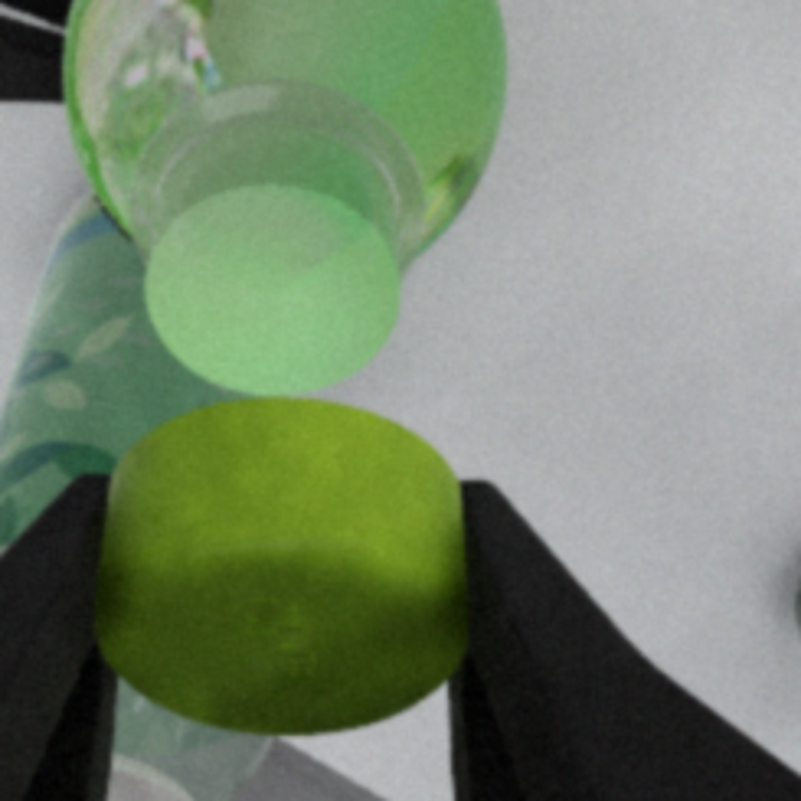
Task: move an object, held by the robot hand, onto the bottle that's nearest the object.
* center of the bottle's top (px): [272, 296]
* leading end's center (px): [285, 518]
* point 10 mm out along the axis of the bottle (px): [270, 356]
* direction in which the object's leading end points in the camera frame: [0.03, -0.56, 0.83]
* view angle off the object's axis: 51.9°
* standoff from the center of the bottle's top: 27 mm
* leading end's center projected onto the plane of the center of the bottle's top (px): [289, 332]
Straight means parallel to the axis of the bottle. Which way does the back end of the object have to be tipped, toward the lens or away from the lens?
Toward the lens
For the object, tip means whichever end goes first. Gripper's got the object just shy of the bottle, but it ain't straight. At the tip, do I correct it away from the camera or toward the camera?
Away
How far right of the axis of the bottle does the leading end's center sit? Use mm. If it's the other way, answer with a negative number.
+2
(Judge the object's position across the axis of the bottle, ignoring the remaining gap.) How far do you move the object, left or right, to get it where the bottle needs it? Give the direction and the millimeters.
2 mm left
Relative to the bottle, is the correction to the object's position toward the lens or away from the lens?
Toward the lens
